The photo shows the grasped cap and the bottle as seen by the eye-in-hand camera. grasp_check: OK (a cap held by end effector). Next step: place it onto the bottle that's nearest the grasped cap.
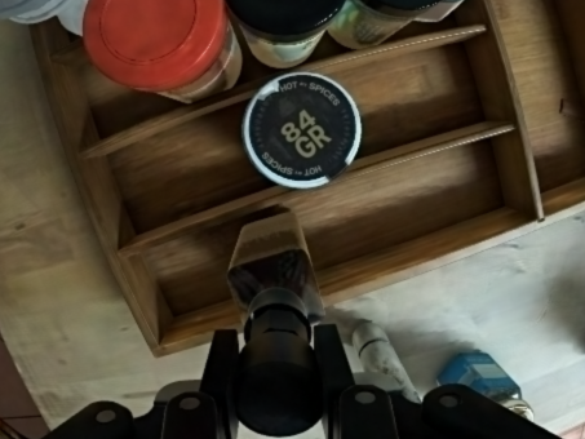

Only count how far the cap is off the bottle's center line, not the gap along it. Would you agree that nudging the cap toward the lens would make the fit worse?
Yes
